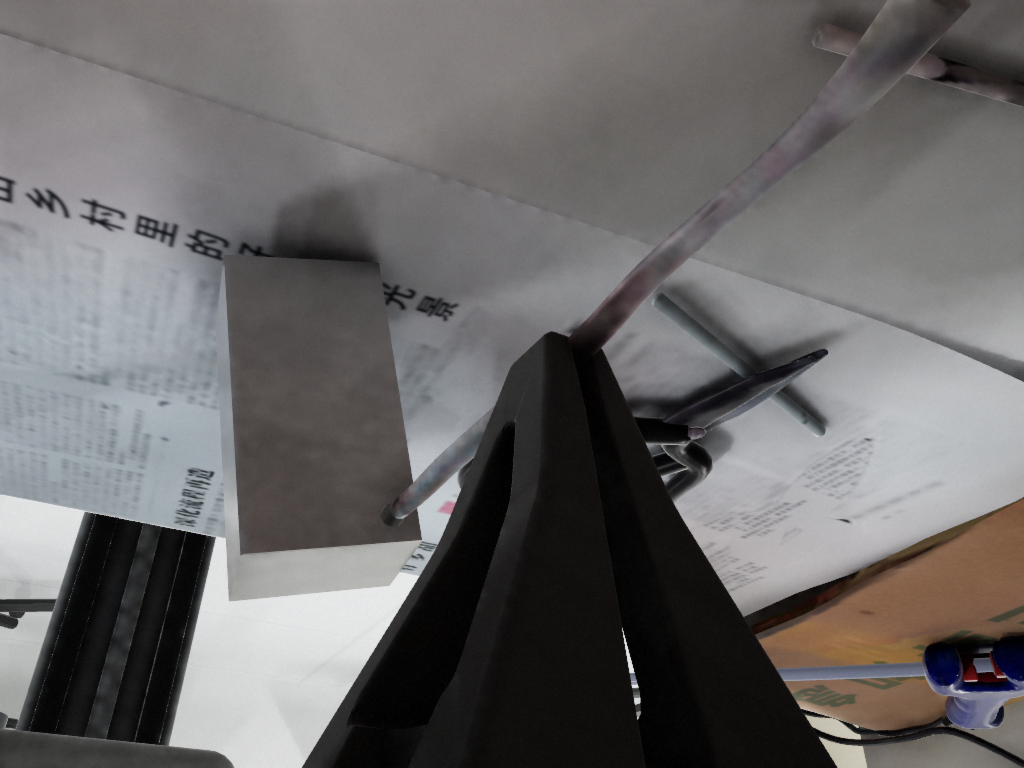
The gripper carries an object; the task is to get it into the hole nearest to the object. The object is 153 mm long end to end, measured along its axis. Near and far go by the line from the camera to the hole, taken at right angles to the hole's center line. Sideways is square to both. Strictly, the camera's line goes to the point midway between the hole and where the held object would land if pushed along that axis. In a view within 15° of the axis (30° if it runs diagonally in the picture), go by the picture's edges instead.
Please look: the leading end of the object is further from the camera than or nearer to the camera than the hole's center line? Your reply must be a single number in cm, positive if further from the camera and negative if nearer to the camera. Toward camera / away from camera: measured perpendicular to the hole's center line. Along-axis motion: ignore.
-0.1
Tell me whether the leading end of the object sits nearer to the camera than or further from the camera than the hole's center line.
Nearer
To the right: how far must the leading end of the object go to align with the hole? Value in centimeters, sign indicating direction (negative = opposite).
-0.1
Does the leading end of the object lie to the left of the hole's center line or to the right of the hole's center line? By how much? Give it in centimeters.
Right, 0.1 cm
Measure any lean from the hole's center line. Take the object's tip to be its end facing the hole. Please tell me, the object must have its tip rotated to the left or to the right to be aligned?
To the right.
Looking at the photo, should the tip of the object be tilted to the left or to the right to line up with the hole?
To the right.
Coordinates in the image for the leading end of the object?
x=399, y=509
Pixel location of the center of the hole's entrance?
x=392, y=515
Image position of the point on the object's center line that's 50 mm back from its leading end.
x=489, y=424
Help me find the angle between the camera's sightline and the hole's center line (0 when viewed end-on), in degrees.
25 deg
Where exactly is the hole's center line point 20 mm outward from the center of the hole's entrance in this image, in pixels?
x=413, y=481
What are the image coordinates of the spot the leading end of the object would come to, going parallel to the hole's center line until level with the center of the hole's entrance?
x=393, y=518
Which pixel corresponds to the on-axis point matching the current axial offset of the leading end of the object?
x=398, y=505
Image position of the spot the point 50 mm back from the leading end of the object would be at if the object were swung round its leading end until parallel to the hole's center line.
x=461, y=408
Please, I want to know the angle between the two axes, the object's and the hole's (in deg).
7 deg
